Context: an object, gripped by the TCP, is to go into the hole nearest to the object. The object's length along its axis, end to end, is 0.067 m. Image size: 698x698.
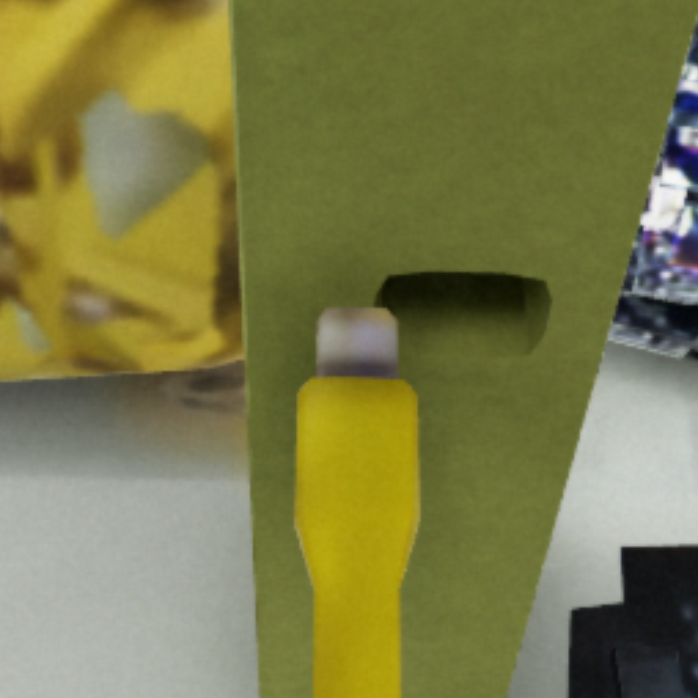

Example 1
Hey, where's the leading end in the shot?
(357, 312)

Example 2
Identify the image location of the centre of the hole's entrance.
(461, 316)

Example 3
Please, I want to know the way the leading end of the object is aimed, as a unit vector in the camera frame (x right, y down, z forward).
[0.00, -0.94, 0.35]

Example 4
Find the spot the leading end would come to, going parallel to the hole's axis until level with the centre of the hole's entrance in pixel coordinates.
(357, 258)

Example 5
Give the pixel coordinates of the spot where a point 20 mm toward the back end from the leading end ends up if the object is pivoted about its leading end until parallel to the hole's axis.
(357, 513)

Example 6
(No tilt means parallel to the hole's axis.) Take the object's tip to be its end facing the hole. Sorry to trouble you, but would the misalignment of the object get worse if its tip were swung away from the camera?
No

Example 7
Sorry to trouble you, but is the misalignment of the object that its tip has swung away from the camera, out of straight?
No

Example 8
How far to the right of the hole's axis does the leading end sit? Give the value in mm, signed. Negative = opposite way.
-8.7

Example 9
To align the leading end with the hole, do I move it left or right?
Right

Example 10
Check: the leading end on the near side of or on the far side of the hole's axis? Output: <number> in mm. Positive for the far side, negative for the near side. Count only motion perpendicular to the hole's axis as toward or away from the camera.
-7.2

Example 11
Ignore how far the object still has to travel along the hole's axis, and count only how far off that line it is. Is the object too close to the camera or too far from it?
Too close
